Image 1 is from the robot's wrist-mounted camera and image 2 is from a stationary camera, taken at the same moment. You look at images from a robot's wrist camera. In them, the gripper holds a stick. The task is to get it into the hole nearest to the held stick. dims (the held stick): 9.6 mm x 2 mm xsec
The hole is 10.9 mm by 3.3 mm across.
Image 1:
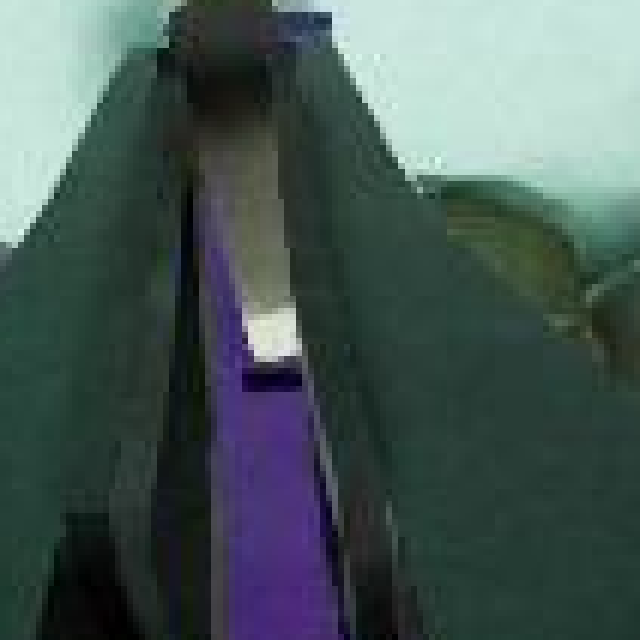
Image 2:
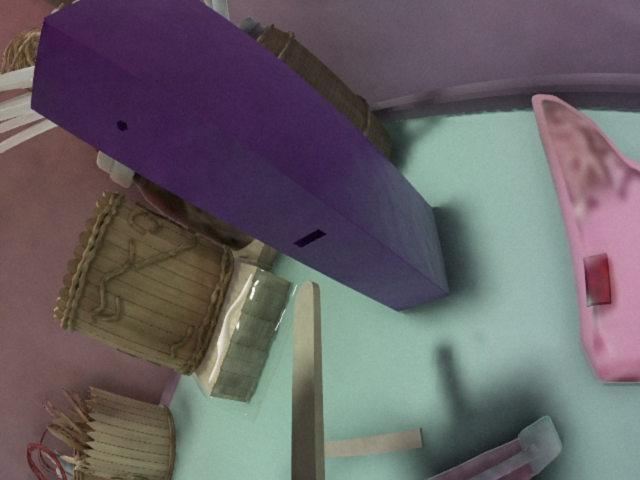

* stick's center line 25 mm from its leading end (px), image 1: (274, 300)
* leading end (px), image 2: (306, 283)
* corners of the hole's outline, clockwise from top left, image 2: (292, 243), (318, 229), (326, 234), (300, 247)
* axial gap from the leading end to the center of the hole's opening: 14 mm
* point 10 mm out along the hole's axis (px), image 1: (283, 360)
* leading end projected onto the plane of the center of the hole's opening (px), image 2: (310, 238)

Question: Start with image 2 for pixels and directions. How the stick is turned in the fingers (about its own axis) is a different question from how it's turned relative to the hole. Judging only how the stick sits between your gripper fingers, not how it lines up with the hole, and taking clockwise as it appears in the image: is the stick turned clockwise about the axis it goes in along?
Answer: No

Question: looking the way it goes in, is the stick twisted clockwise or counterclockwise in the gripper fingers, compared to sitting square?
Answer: counterclockwise
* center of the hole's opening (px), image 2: (309, 238)
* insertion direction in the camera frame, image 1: [-0.08, 0.57, 0.82]

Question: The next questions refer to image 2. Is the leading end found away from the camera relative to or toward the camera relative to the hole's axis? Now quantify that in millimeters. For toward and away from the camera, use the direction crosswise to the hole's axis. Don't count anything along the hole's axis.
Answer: 0 mm

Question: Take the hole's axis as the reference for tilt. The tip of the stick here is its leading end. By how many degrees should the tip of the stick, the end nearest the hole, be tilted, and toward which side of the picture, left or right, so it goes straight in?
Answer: 3° to the right

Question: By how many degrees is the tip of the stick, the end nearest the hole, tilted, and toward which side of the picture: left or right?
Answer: 3° to the left
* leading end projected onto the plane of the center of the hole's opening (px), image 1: (276, 379)

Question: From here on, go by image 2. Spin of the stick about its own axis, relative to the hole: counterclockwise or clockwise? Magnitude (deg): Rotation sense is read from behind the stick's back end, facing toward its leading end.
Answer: 13° counterclockwise

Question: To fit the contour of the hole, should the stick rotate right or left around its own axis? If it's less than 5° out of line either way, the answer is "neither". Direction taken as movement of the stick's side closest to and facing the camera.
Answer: right

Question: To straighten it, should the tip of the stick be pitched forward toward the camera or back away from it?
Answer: The tip should be pitched forward toward the camera.

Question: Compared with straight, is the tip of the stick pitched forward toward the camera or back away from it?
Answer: The tip is pitched back away from the camera.
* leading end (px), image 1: (284, 349)
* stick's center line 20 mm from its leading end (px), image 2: (306, 354)
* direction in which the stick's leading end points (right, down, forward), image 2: [-0.02, -0.73, 0.68]
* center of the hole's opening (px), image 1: (277, 380)
